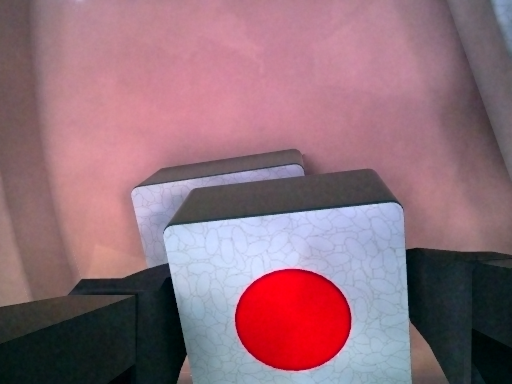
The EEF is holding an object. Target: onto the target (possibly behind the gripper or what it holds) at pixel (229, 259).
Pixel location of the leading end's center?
(291,264)

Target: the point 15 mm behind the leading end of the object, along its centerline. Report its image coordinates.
(292,302)

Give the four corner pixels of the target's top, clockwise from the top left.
(127,187), (304,161), (327,328), (163,346)

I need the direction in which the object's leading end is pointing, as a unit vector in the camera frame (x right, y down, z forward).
[0.06, -0.29, 0.96]

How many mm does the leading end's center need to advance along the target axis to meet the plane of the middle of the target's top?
3 mm

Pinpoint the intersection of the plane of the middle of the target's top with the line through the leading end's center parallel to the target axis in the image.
(291,258)

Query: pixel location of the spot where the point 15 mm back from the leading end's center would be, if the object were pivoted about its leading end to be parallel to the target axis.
(292,298)

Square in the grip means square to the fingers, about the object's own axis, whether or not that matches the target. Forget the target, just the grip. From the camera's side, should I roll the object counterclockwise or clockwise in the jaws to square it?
clockwise

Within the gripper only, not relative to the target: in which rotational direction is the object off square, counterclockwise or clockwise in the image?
Counterclockwise

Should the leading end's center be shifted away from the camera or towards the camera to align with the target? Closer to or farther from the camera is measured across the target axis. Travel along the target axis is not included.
Away

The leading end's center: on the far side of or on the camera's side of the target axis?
Camera's side

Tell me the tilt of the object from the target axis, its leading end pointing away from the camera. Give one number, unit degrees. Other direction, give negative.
-3

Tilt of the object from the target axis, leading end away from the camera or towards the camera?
Towards

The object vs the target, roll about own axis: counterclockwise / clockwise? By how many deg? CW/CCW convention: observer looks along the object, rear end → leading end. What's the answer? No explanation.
2° clockwise

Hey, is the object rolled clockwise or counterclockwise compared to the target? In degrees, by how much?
2° clockwise
